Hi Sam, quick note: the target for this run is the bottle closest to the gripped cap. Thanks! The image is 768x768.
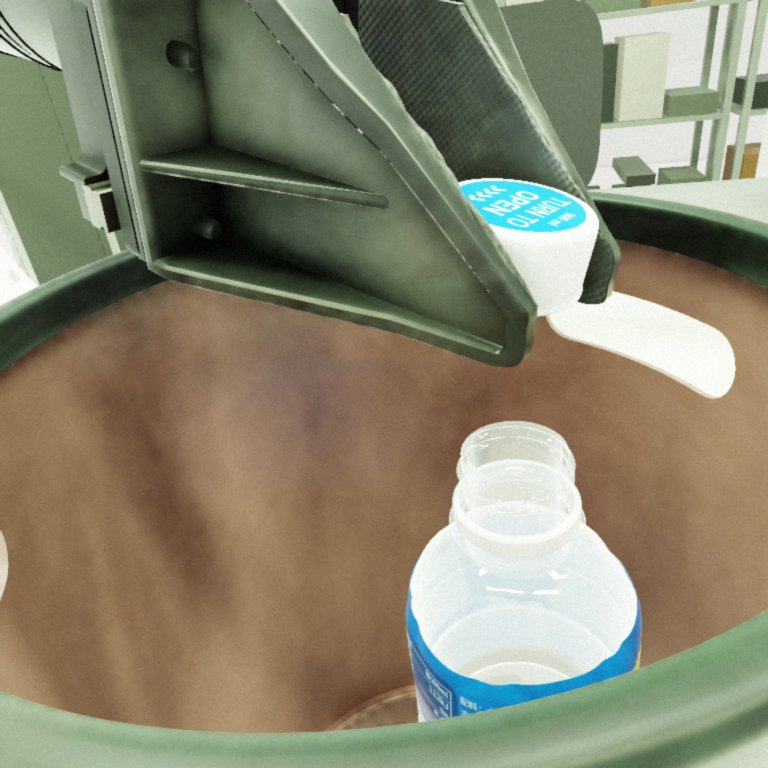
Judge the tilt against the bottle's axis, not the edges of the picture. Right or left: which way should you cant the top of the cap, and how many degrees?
Left, 12 degrees
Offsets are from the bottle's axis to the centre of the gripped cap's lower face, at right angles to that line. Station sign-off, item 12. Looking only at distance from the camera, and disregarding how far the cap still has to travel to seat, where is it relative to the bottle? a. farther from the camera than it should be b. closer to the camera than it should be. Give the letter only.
a
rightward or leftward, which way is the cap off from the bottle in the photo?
leftward
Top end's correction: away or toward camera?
away
